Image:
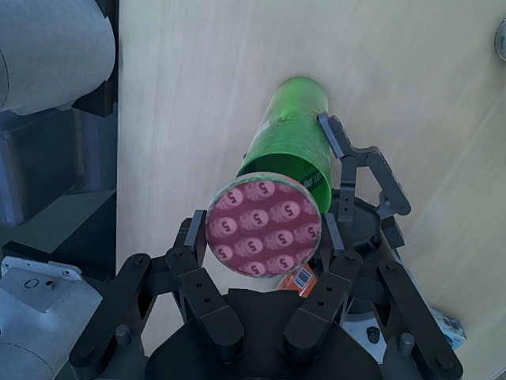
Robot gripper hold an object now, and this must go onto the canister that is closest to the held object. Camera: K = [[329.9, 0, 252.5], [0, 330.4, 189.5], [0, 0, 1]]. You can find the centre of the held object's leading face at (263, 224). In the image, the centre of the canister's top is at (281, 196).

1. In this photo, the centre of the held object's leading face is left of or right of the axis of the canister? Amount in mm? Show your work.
Leading end at (263, 224), canister at (281, 196)
Gap along the axis ≈ 25.6 mm
Pushed straight on, it lands at (269, 202)
Its miss has a component of 10.3 px left
Scale that way ≈ 1.47 px/mm
Offset = 10.3 / 1.47 = 7.0 mm
Answer: 7.0 mm left

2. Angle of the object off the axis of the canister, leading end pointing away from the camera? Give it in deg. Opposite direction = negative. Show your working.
If it were straight, the object would be seen about 38° from end-on
It's seen about 30° from end-on
Its rear end leans 38 - 30 = 8° closer to the camera, so its leading end points farther from the camera
Answer: 8

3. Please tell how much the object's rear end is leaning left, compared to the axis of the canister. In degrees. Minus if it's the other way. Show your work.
Leading end at (263, 224)
10 mm back along its center line: (263, 233)
If it were straight, that would be at (260, 234)
The difference has a component of 2.4 px right
At about 1.68 px/mm, that's 2.4 / 1.68 = 1.4 mm
Its rear end leans asin(1.4 / 10) = 8° that way, so its leading end points left
Answer: -8

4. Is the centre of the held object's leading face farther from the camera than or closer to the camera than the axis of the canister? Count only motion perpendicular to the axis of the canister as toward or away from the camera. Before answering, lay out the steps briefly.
Leading end at (263, 224), canister at (281, 196)
Gap along the axis ≈ 25.6 mm
Pushed straight on, it lands at (269, 202)
Its miss has a component of 8.5 px farther from the camera
Scale that way ≈ 1.23 px/mm
Offset = 8.5 / 1.23 = 6.9 mm
Answer: farther
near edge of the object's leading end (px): (274, 172)
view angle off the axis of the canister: 32 degrees
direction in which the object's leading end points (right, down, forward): [0.02, -0.41, 0.91]
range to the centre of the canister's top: 22.4 cm
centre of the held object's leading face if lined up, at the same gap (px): (276, 218)
